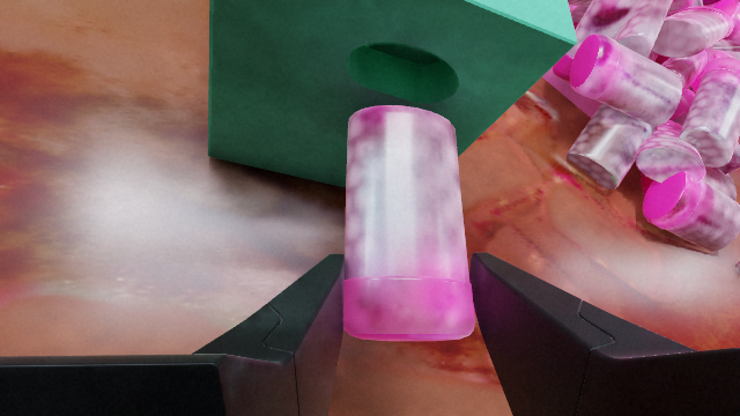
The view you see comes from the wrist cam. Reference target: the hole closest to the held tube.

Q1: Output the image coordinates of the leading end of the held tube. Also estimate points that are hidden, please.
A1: (404, 123)
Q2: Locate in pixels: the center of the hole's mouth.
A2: (404, 73)
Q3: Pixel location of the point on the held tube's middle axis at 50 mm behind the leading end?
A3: (410, 283)
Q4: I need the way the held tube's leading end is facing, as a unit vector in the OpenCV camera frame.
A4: [0.00, -0.94, 0.34]
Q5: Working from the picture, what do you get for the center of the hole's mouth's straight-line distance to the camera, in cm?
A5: 13.1 cm
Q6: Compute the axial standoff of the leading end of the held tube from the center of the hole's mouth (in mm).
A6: 12 mm
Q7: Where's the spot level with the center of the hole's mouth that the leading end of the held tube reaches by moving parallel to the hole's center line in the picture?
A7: (405, 94)
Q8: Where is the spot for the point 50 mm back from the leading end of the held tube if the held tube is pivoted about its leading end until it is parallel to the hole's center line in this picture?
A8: (400, 277)
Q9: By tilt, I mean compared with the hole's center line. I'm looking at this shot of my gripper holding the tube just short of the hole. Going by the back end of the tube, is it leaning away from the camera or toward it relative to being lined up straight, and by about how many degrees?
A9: Away from the camera, 7.2°
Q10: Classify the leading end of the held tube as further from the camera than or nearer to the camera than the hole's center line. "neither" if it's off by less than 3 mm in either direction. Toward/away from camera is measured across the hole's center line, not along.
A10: Further
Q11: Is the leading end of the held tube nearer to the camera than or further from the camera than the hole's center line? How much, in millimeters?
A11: Further, 9 mm
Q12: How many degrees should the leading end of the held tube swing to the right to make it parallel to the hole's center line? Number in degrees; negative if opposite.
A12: 3.1
